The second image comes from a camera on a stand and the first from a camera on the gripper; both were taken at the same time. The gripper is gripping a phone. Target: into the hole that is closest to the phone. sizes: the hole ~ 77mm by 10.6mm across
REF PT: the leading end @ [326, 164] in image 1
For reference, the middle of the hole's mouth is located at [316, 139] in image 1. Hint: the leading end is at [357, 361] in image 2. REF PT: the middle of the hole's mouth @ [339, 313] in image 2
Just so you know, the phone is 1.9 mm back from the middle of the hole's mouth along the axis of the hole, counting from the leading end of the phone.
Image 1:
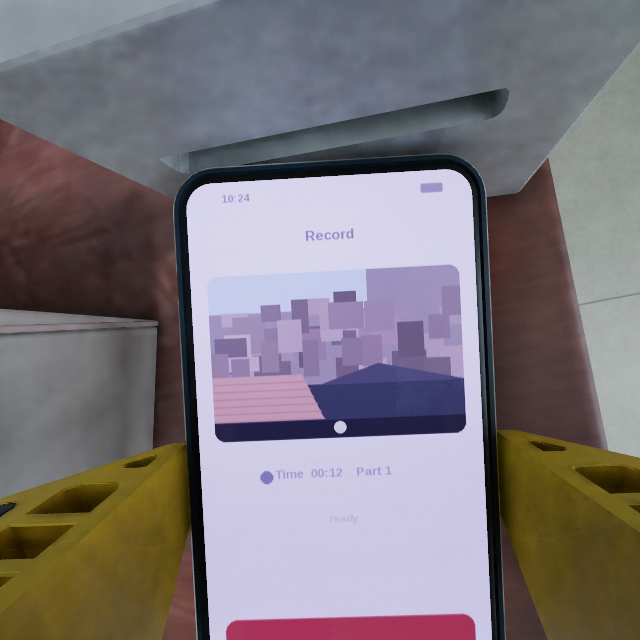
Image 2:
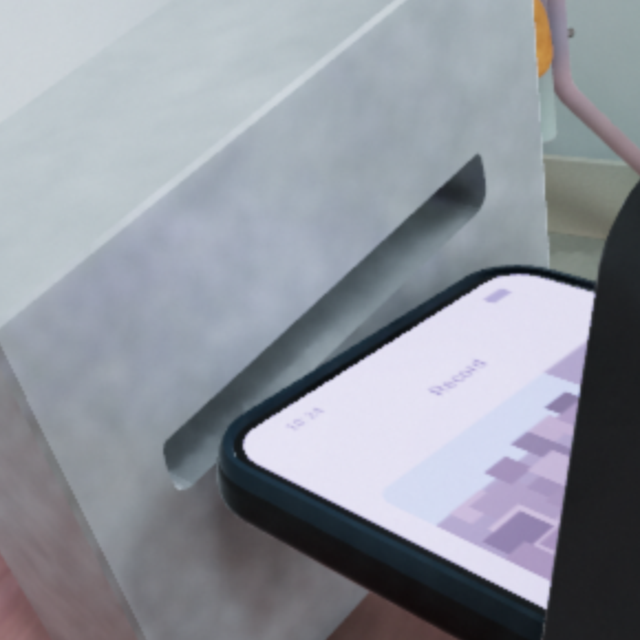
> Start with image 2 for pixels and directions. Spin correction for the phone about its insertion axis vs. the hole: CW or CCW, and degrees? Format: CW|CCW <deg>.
CCW 14

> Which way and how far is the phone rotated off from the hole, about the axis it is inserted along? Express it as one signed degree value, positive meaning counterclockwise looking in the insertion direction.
-14°
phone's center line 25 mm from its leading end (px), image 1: [331, 264]
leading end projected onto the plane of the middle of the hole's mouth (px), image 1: [326, 156]
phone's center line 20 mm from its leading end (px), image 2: [466, 404]
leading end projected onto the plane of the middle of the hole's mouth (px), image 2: [348, 358]
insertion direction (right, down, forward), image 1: [-0.05, -1.00, -0.01]
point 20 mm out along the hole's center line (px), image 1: [321, 228]
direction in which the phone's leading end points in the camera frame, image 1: [-0.05, -1.00, -0.01]
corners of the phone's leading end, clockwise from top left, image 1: [190, 164], [464, 148], [450, 164], [204, 178]

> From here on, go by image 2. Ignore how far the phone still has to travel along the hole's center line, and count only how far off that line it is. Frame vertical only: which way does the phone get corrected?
Toward the top

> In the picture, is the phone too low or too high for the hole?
It's too low in the picture.
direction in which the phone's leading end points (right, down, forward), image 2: [-0.66, -0.36, 0.67]

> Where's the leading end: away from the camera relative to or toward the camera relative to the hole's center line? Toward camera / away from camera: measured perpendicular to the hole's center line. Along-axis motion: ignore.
away
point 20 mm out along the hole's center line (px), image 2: [450, 351]

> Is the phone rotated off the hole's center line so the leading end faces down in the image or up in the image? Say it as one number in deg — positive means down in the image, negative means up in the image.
0
